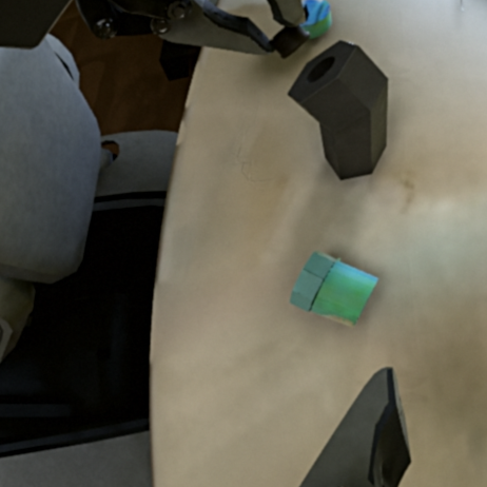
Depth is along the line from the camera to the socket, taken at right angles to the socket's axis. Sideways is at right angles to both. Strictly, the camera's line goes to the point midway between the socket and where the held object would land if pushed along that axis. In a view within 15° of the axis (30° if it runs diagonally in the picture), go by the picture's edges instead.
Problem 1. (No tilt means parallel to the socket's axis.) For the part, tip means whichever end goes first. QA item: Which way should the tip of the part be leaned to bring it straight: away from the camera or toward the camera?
The tip should be leaned 12° away from the camera.

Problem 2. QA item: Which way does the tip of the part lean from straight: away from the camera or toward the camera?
The tip leans 12° toward the camera.

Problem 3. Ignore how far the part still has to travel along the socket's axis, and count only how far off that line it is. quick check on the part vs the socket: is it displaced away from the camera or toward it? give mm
toward the camera, 3.4 mm

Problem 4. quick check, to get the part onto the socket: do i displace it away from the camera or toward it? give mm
away from the camera, 3.4 mm
